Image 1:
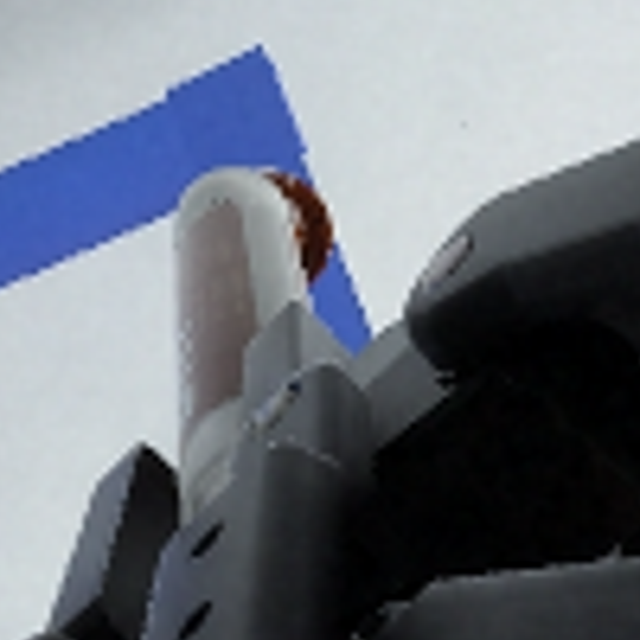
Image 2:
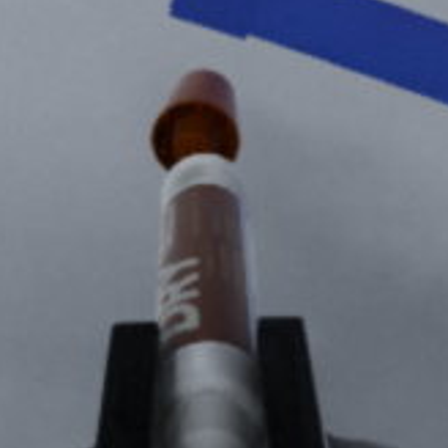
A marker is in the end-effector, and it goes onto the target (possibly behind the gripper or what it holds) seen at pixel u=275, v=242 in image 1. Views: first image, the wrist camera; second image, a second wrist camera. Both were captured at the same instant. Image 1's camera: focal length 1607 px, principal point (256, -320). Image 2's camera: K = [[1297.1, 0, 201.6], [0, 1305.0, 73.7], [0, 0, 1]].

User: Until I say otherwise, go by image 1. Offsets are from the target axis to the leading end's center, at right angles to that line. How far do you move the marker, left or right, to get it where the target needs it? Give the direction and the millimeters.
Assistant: 6.9 mm right
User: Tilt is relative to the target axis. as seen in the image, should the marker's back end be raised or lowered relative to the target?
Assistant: it should be raised.
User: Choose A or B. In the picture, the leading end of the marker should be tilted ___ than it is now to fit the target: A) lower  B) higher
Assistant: A
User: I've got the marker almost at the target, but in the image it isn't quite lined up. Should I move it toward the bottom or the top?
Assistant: bottom
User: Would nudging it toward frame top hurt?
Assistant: Yes
